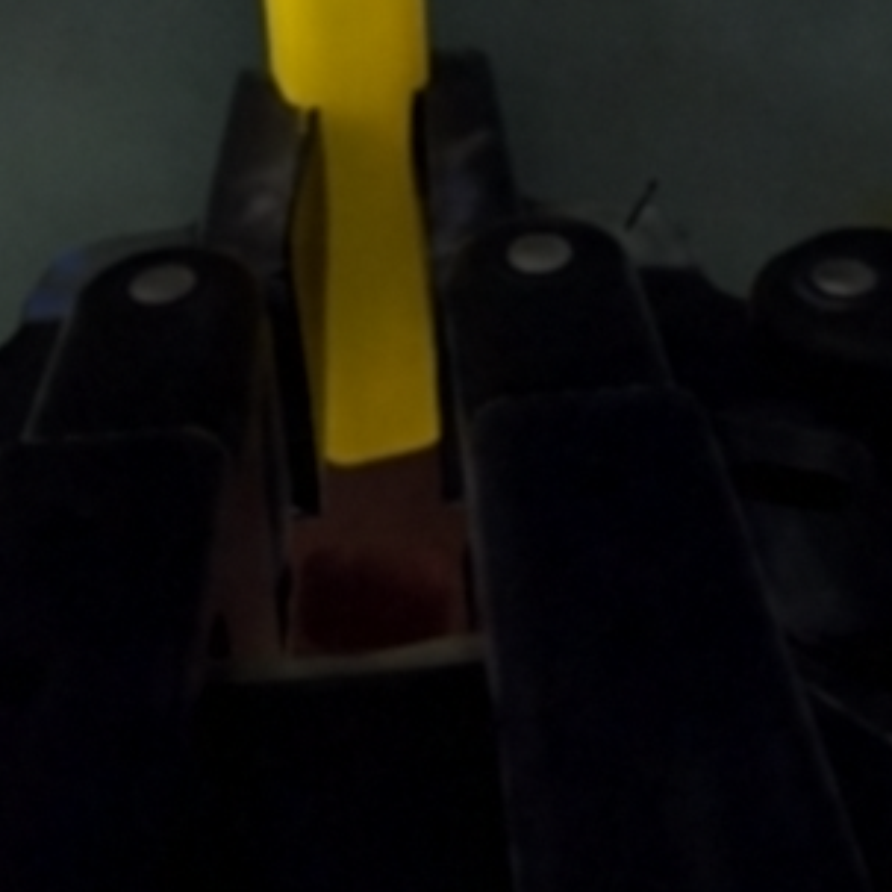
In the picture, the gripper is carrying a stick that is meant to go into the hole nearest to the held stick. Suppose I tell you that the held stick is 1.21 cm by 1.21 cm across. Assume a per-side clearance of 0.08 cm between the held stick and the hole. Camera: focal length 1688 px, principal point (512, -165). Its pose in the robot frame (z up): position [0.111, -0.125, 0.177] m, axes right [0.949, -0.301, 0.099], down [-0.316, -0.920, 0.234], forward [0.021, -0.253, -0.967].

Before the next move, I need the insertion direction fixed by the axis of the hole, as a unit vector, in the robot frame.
[-0.36, -0.93, 0.00]
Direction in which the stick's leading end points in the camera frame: [0.04, 0.96, 0.26]
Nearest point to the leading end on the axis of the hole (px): (382, 465)
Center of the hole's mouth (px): (376, 594)

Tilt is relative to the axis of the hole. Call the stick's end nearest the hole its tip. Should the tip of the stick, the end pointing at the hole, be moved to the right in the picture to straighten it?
No

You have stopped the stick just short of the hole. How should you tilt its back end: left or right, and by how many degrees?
Right, 5.8°

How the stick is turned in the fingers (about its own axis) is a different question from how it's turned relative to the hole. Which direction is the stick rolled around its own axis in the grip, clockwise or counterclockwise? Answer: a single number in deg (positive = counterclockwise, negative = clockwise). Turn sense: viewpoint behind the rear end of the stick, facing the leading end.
13.0
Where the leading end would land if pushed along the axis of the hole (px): (369, 556)
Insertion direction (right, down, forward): [-0.06, 0.97, 0.23]
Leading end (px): (375, 430)

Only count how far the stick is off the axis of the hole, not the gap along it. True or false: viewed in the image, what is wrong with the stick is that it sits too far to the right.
False

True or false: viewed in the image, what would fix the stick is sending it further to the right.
True

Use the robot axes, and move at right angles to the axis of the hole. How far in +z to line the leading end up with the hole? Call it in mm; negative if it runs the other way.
5.3

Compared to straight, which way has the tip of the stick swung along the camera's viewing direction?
Away from the camera

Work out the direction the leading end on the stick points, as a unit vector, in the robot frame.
[-0.26, -0.97, -0.03]

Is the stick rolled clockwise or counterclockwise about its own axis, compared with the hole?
Counterclockwise

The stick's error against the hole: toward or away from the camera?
Away
